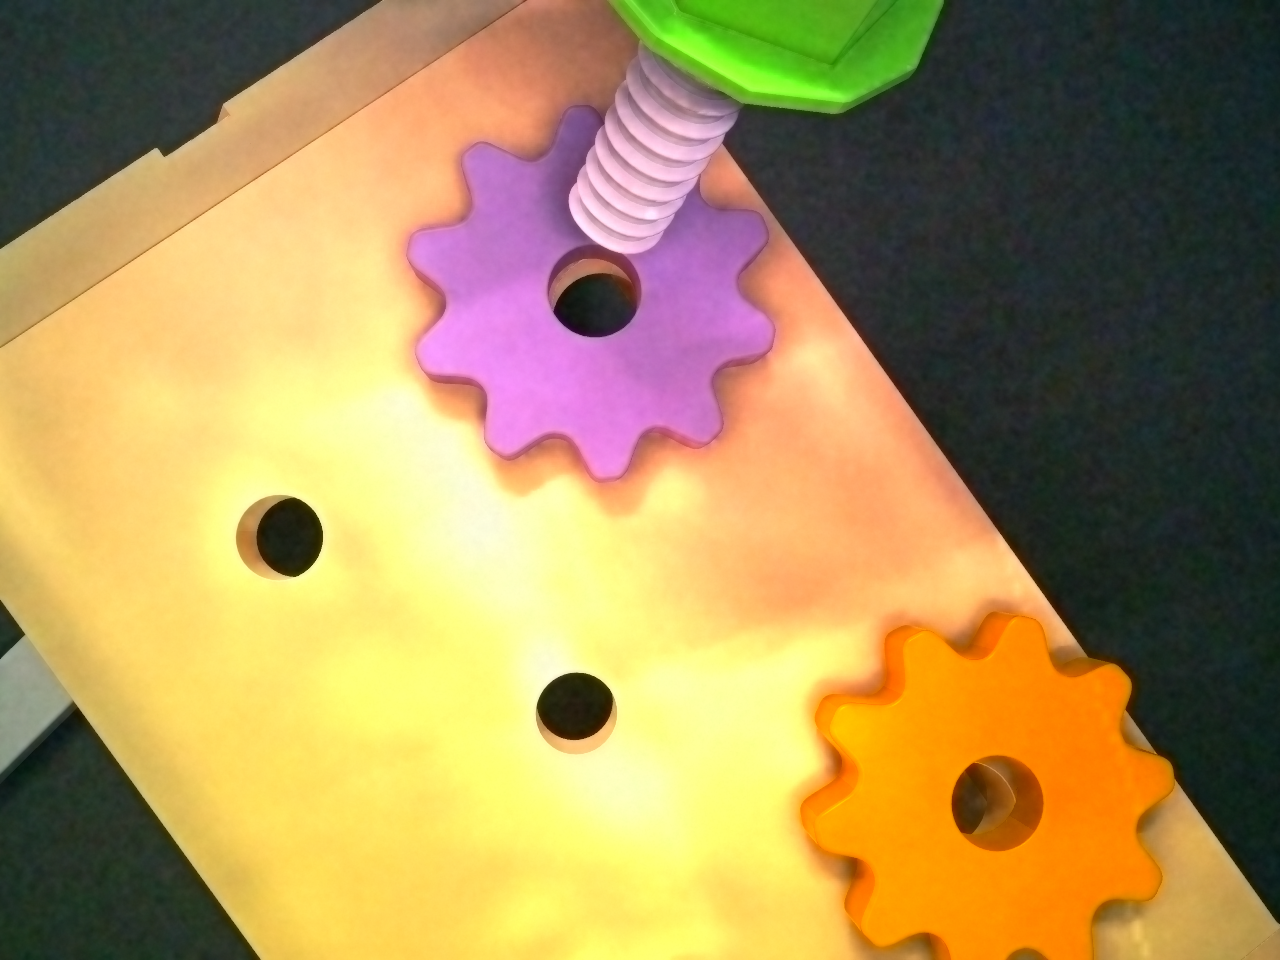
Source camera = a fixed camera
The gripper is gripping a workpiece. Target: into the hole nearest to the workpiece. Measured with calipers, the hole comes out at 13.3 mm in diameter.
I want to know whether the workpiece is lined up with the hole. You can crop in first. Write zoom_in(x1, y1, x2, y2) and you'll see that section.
zoom_in(400, 0, 910, 510)
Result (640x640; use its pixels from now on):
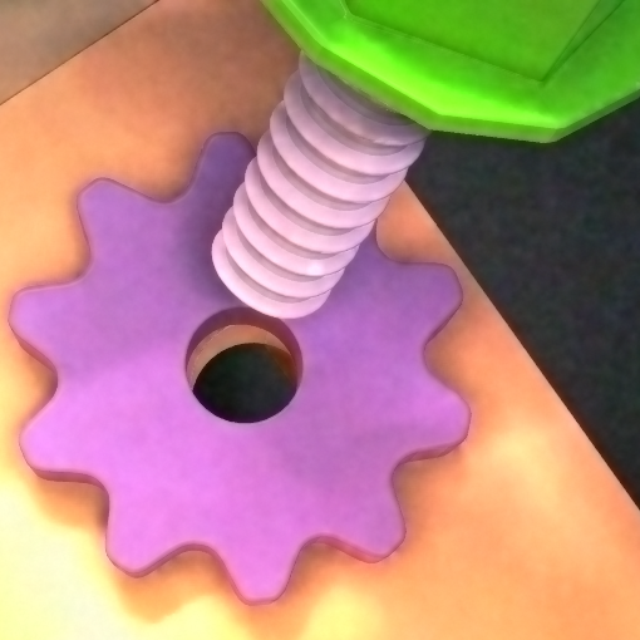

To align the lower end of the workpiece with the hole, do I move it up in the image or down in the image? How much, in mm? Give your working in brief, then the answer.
Bottom at [260, 272], hole at [244, 364]
Gap along the axis ≈ 18.8 mm
Pushed straight in, it lands at [251, 318]
Its miss has a component of 46.2 px up in the image
Scale that way ≈ 8.69 px/mm
Offset = 46.2 / 8.69 = 5.3 mm
Answer: 5.3 mm down

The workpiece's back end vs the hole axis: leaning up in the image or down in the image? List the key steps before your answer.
Bottom at [260, 272]
30 mm back along its center line: [364, 79]
If it were straight, that would be at [280, 166]
The difference has a component of 99.4 px up in the image
At about 12.22 px/mm, that's 99.4 / 12.22 = 8.1 mm
Its back end leans asin(8.1 / 30) = 16° that way, so its bottom points down in the image
Answer: up

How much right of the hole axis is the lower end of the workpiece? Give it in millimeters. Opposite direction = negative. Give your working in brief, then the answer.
Bottom at [260, 272], hole at [244, 364]
Gap along the axis ≈ 18.8 mm
Pushed straight in, it lands at [251, 318]
Its miss has a component of 7.3 px right
Scale that way ≈ 8.78 px/mm
Offset = 7.3 / 8.78 = 0.8 mm
Answer: +0.8

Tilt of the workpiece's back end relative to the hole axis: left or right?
right

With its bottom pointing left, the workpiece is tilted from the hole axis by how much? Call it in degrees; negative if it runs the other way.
+13
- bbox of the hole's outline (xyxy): [185, 306, 302, 423]
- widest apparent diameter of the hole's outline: 118 px
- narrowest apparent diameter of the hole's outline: 114 px
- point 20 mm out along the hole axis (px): [252, 321]
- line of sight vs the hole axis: 12°
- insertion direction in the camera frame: [-0.08, 0.05, 1.00]
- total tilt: 21°
